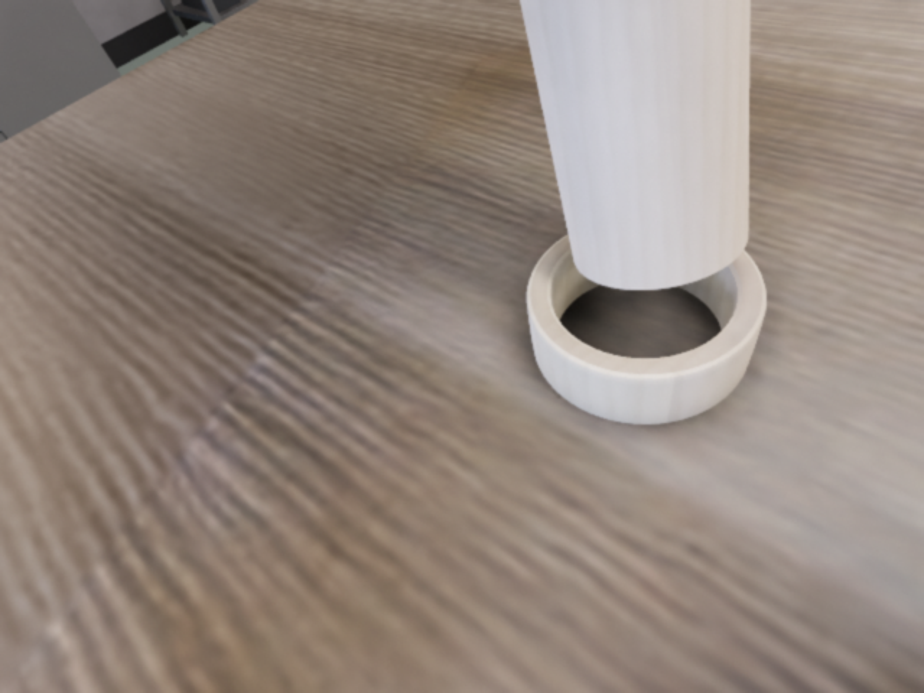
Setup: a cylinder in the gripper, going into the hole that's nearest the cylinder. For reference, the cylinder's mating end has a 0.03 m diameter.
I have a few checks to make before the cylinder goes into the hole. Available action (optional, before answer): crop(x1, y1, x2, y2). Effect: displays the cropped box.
crop(424, 0, 924, 500)
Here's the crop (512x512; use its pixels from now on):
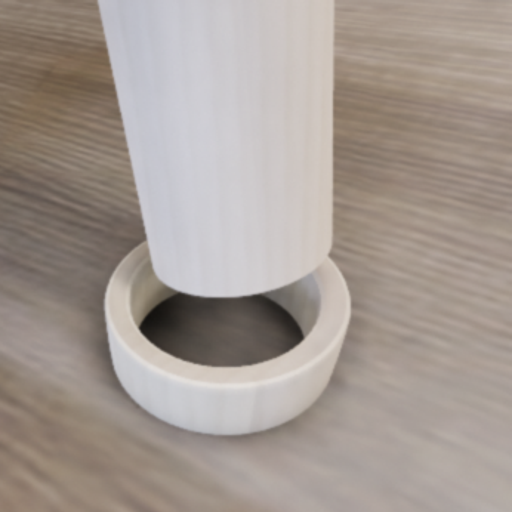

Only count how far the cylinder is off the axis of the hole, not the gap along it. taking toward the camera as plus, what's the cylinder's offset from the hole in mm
-5.8 mm

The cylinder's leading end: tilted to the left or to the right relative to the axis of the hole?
Right

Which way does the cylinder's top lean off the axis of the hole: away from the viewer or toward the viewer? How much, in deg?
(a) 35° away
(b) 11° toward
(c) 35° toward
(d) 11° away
d
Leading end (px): [237, 248]
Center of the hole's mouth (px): [221, 292]
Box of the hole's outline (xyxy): [128, 231, 323, 365]
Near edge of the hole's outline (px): [214, 366]
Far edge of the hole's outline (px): [226, 231]
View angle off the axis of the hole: 44°
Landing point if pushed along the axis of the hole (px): [235, 270]
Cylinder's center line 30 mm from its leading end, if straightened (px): [253, 83]
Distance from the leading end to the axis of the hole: 6.2 mm
